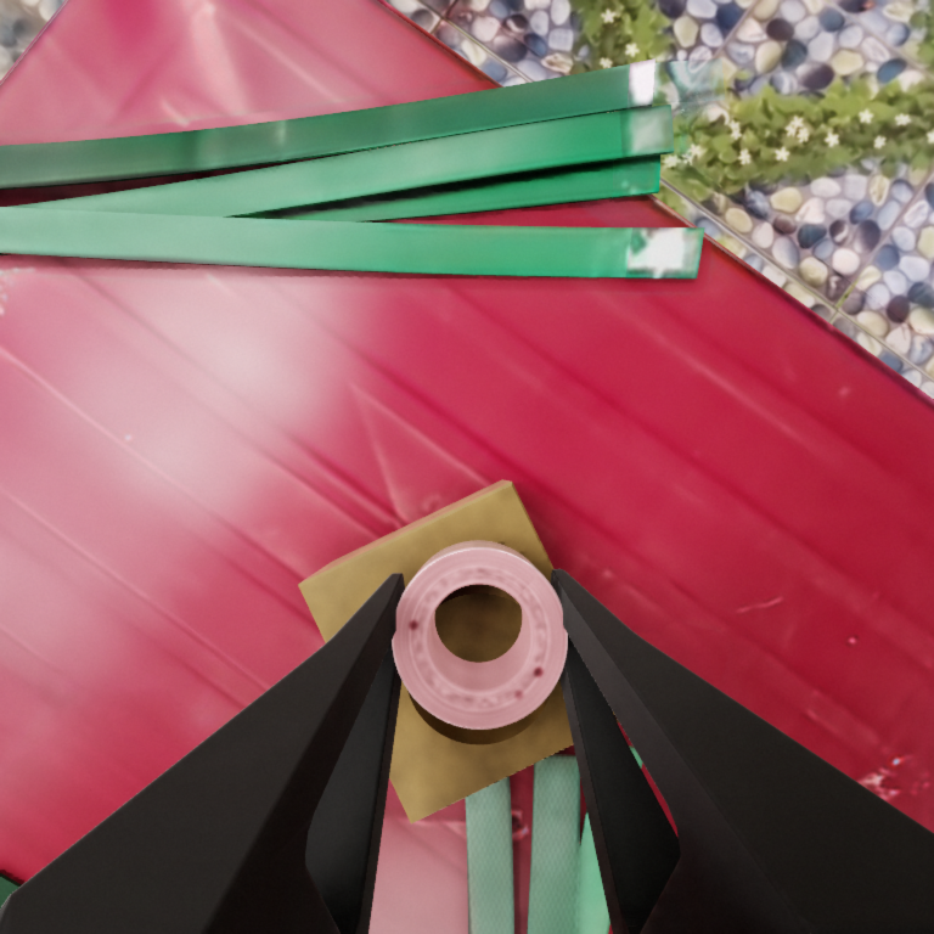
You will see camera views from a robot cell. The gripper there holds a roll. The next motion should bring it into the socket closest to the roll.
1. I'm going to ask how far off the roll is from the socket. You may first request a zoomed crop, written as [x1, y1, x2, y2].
[230, 370, 690, 830]
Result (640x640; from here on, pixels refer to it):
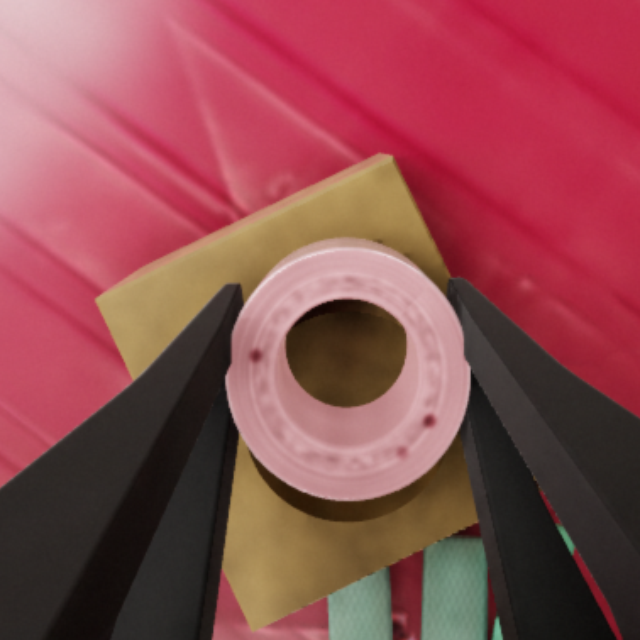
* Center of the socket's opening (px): (347, 416)
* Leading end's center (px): (346, 343)
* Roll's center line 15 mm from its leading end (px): (347, 369)
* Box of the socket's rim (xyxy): [243, 312, 451, 521]
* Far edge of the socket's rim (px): (356, 522)
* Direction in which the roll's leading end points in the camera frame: [0.01, 0.08, 1.00]
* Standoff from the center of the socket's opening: 3 mm
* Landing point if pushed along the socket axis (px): (345, 338)
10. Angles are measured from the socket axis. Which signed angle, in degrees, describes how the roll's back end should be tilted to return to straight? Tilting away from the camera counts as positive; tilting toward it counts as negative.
+4°
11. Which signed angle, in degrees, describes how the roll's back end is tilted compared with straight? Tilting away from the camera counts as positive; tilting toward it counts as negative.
-4°
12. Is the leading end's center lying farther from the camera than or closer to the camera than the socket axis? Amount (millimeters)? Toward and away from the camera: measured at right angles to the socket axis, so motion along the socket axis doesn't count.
Closer, 16 mm
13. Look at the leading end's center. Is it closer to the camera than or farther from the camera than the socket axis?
Closer
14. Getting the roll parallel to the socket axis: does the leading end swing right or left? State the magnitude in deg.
Left, 1°
